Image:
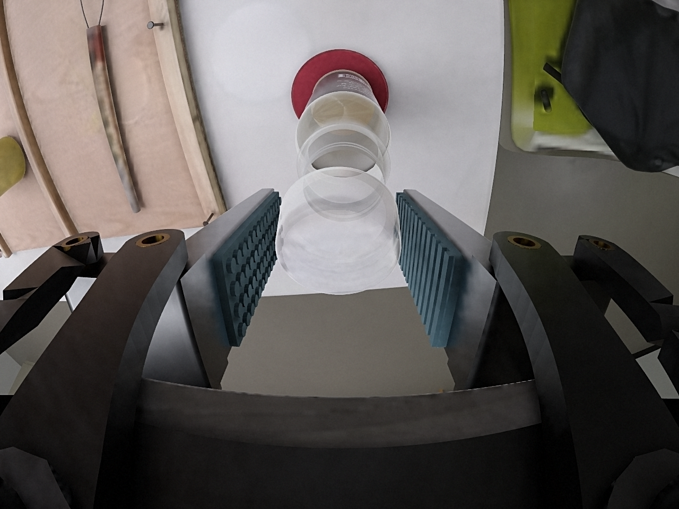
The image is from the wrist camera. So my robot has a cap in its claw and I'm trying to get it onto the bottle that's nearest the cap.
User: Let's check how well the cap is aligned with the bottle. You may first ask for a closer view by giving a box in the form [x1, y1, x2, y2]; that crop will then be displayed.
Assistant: [260, 100, 480, 320]
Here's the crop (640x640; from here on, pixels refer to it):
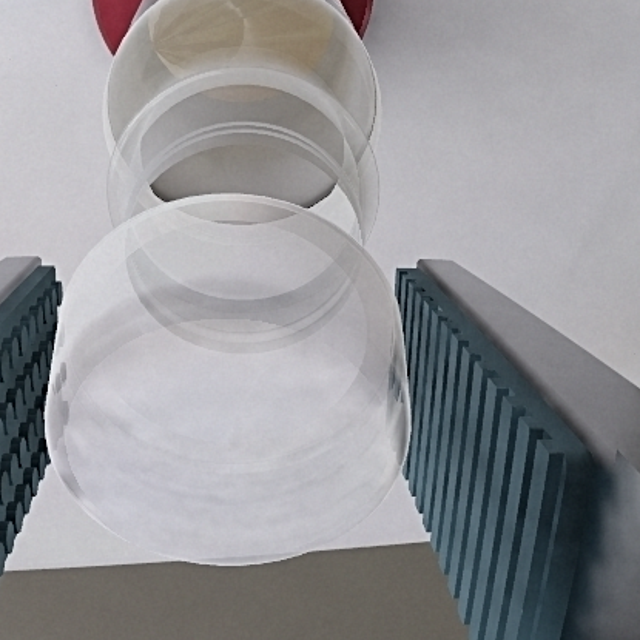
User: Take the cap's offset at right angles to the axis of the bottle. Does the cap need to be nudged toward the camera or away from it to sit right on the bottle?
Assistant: Toward it
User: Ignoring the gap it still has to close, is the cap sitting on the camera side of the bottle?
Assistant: No
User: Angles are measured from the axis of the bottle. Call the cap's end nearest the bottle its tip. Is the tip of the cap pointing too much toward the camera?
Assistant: Yes
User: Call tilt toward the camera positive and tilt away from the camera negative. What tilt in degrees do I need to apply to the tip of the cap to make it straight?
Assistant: -3.2°
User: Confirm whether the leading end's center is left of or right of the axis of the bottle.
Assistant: Left
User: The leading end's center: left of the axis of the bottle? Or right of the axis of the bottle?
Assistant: Left
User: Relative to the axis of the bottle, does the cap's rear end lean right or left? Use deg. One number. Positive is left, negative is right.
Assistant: 0.4
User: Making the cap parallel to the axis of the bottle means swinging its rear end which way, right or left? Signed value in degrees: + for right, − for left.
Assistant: 0.4
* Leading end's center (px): (229, 341)
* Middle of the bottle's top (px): (243, 245)
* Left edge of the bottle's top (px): (121, 246)
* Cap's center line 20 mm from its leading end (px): (226, 451)
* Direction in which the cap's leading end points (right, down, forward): [0.01, -0.68, 0.73]
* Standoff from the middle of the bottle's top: 17 mm
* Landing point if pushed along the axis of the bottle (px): (230, 273)
